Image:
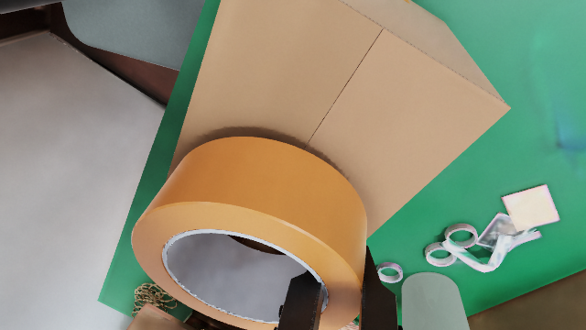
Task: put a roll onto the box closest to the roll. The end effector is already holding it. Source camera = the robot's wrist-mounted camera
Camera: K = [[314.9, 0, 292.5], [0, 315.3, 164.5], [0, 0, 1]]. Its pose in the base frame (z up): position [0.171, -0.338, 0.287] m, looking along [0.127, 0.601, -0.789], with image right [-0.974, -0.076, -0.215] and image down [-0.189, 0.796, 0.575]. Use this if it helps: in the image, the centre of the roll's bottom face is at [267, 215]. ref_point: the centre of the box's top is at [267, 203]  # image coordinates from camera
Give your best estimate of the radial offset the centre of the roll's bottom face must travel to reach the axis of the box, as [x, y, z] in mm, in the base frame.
[2.1, -1.0, 0.0]
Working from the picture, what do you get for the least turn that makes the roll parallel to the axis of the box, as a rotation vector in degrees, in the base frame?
[5, 1, 0]
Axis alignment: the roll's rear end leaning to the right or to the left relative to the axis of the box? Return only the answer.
right
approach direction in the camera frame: [0.21, -0.58, 0.79]
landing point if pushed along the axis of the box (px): [271, 205]
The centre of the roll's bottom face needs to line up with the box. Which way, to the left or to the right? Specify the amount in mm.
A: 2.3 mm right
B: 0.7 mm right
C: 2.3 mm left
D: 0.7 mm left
C
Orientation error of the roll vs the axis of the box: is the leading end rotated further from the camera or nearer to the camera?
nearer
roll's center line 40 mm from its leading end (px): [244, 279]
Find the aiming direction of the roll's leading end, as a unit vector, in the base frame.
[0.01, -0.09, -1.00]
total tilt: 5°
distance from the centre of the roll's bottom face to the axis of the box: 2.3 mm
